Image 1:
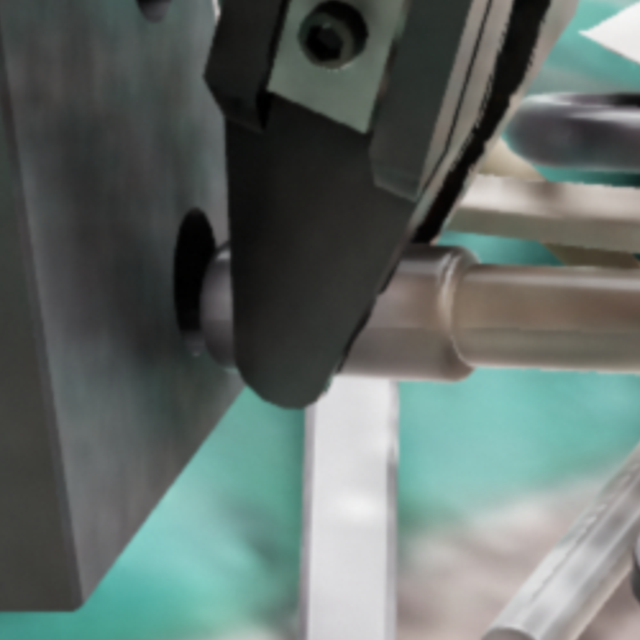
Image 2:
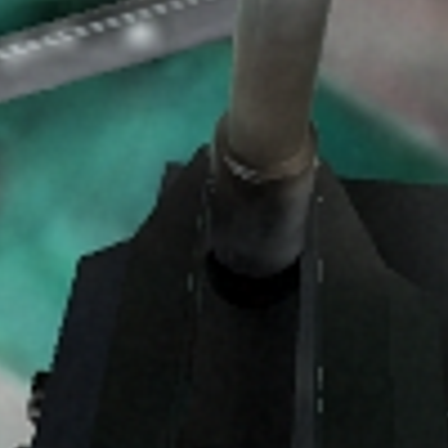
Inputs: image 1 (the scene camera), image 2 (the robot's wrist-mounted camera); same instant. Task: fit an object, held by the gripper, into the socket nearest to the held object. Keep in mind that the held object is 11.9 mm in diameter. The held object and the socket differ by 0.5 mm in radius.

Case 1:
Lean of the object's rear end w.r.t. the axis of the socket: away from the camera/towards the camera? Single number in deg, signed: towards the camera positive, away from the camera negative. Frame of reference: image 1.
7
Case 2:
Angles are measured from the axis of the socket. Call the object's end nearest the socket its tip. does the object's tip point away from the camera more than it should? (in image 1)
yes
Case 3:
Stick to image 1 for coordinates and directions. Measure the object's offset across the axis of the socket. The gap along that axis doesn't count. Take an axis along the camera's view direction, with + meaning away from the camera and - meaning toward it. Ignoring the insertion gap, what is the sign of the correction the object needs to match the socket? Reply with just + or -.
-
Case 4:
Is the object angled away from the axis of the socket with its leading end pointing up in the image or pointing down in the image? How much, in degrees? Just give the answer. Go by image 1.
3 degrees up
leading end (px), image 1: (224, 304)
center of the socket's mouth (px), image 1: (196, 281)
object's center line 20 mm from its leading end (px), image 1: (434, 313)
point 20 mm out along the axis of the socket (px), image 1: (416, 277)
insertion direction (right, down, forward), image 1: [-0.96, 0.02, 0.28]
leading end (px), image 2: (256, 238)
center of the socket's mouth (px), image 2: (256, 262)
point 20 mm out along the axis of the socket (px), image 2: (241, 175)
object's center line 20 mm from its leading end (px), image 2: (264, 149)
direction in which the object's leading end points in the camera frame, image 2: [-0.07, 0.58, 0.81]
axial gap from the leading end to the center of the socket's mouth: 2.2 mm
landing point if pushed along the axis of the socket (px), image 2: (258, 247)
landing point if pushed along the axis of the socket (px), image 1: (200, 304)
